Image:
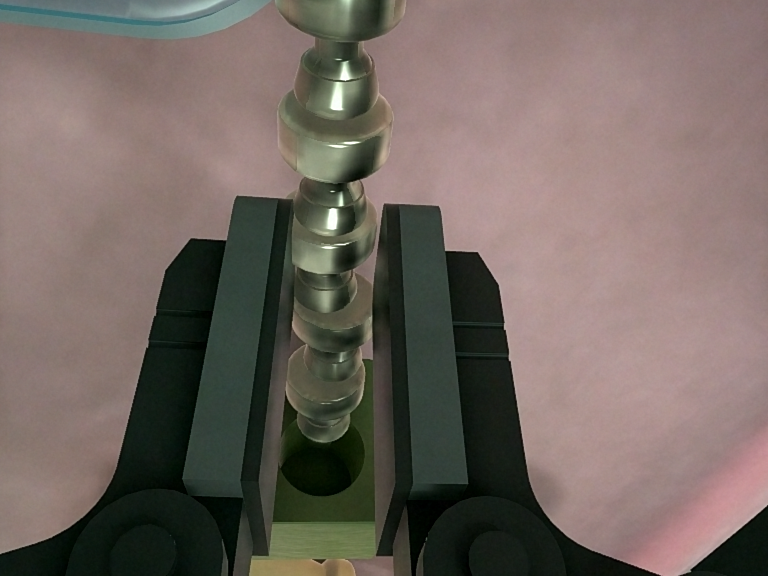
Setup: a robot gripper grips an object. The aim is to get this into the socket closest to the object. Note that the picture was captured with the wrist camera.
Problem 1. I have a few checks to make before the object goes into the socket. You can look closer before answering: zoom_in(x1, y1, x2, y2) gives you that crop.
zoom_in(100, 186, 490, 576)
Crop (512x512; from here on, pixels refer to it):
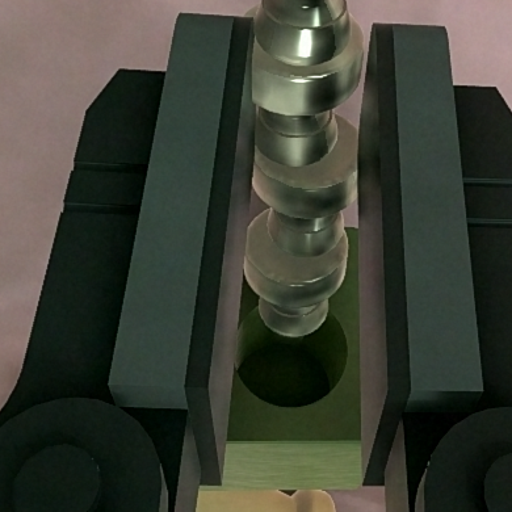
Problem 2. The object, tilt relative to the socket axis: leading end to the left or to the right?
right
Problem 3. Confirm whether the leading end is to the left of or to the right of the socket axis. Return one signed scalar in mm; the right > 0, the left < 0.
-0.8
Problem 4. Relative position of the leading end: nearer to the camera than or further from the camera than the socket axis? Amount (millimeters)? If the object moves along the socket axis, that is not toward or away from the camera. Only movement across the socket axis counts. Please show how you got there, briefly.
Leading end at (293, 312), socket at (291, 350)
Gap along the axis ≈ 5.2 mm
Pushed straight in, it lands at (290, 324)
Its miss has a component of 24.9 px further from the camera
Scale that way ≈ 7.01 px/mm
Offset = 24.9 / 7.01 = 3.6 mm
Answer: 3.6 mm further
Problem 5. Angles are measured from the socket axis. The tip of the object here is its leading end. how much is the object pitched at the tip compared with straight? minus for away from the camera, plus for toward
+12°
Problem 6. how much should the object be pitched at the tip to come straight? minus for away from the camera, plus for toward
-12°
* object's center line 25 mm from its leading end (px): (298, 196)
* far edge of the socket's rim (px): (303, 297)
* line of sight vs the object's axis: 32°
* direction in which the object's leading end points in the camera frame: [-0.09, 0.68, 0.73]
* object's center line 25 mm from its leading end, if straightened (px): (309, 240)
